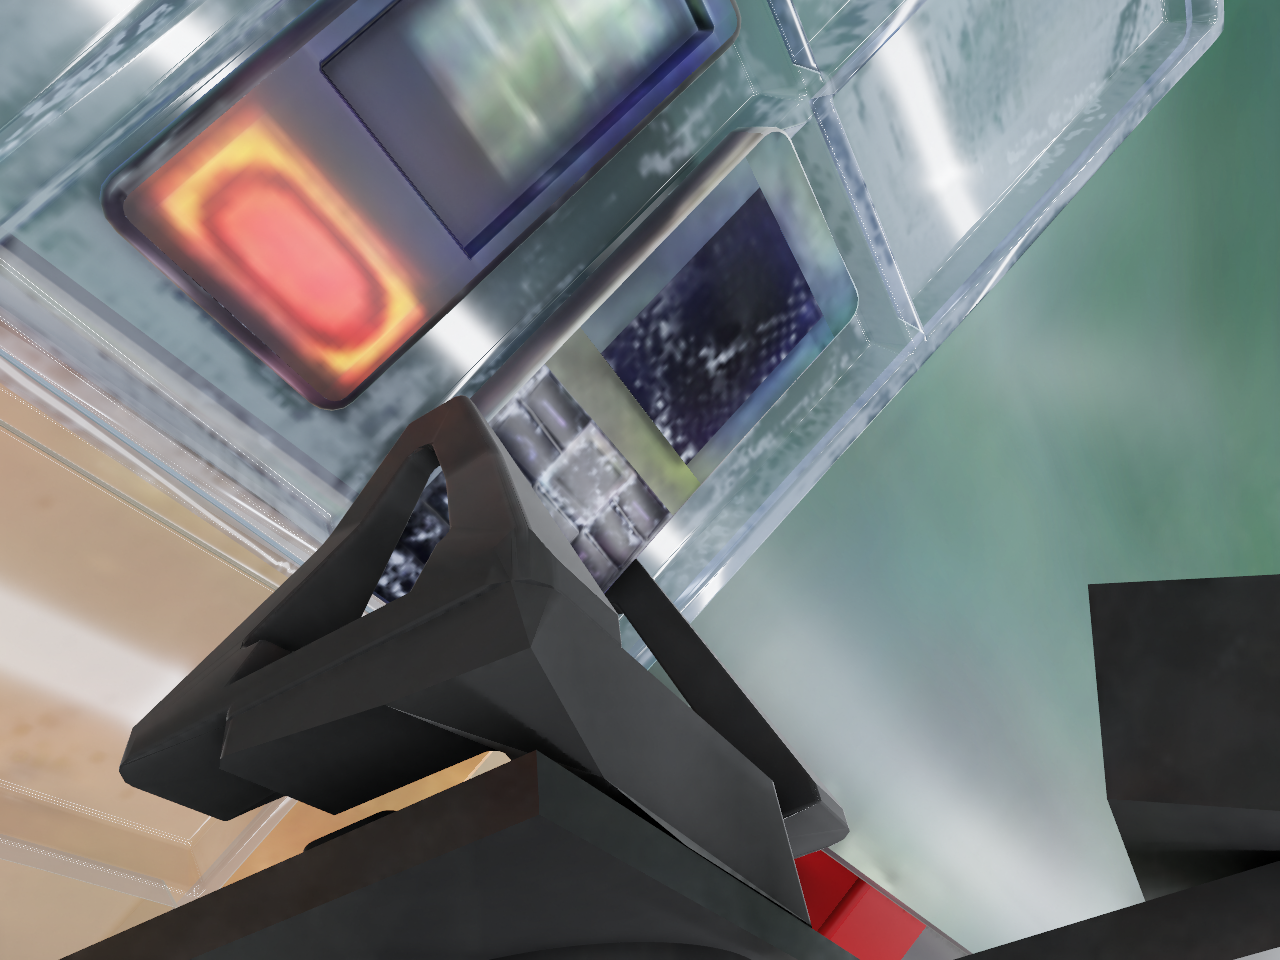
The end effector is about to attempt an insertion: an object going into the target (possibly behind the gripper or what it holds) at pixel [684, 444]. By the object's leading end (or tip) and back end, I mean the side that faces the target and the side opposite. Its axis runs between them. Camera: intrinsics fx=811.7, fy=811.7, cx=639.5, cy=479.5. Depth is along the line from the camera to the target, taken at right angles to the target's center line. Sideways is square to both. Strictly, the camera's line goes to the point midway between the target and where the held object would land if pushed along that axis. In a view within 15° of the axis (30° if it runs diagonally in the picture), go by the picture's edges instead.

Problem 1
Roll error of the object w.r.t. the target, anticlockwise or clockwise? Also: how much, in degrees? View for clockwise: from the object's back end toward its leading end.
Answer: 1° anticlockwise
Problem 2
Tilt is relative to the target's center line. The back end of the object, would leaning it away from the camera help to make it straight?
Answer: No
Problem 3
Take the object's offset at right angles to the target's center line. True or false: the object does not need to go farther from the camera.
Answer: False
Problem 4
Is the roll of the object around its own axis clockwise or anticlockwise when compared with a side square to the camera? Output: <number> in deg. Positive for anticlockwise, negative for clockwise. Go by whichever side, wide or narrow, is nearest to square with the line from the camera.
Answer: -19
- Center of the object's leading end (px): (609, 401)
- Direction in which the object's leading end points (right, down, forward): [-0.56, -0.36, 0.75]
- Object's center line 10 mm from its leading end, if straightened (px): (632, 413)
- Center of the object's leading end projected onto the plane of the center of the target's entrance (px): (589, 390)
